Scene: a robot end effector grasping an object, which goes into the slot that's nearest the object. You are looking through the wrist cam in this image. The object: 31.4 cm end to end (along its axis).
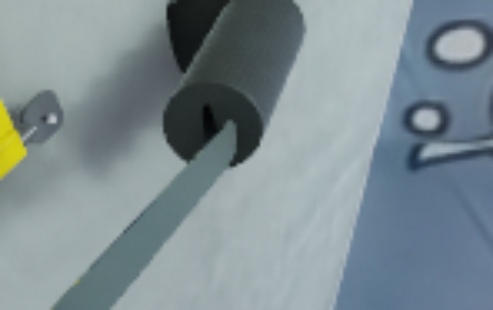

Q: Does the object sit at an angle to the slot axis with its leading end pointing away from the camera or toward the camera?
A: Away
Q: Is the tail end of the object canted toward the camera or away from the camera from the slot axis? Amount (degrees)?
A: Toward, 12 degrees
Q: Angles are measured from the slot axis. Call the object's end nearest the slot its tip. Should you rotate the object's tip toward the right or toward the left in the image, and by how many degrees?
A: Toward the left, 7°
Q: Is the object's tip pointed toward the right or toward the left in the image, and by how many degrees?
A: Toward the right, 7°
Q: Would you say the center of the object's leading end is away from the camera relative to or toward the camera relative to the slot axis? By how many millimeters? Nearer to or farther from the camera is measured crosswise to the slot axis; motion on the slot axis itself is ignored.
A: Toward, 4 mm
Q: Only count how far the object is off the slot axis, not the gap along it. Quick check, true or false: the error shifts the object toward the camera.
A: True
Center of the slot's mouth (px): (210, 128)
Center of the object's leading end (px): (235, 136)
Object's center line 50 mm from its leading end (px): (169, 211)
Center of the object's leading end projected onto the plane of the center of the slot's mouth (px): (240, 125)
